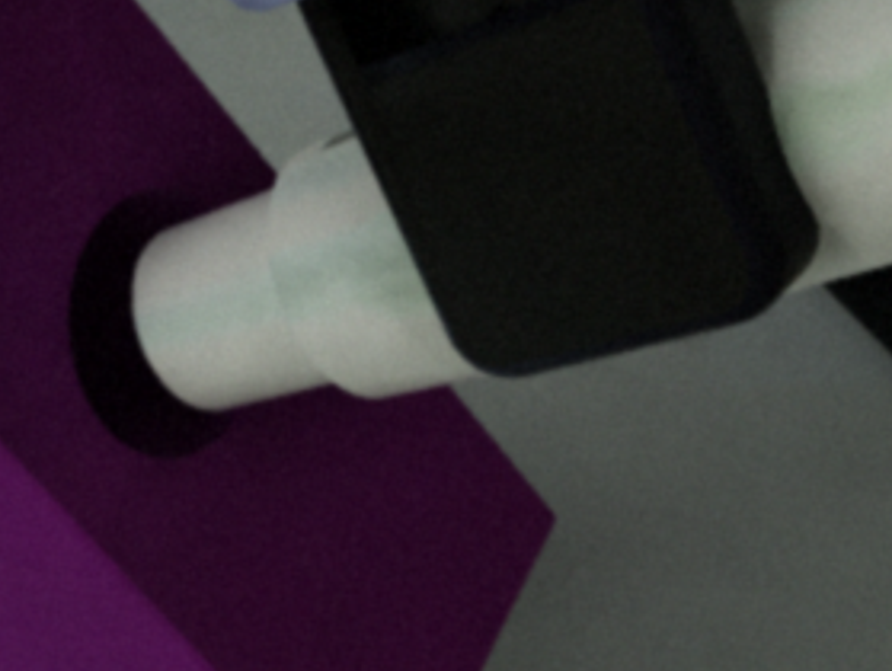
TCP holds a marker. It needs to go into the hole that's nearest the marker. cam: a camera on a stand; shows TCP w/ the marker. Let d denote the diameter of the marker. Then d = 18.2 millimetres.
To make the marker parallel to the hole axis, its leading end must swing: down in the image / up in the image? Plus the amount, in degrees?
11.5° up
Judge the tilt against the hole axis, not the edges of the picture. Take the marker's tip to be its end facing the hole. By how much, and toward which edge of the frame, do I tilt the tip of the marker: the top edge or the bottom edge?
11.5° toward the top edge
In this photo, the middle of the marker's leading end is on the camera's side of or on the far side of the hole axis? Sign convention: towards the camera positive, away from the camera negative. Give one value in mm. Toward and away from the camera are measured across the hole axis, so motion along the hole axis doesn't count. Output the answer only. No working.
0.3
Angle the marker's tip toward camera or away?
away
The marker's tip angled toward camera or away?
toward
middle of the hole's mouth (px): [167, 323]
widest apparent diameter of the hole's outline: 271 px
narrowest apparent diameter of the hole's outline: 192 px
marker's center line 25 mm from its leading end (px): [486, 228]
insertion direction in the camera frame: [-0.62, 0.01, 0.79]
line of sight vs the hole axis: 45.2°
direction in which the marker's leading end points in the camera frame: [-0.67, 0.22, 0.71]
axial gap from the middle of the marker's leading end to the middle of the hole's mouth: 2.3 mm
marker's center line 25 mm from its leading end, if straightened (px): [470, 307]
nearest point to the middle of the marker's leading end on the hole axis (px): [190, 322]
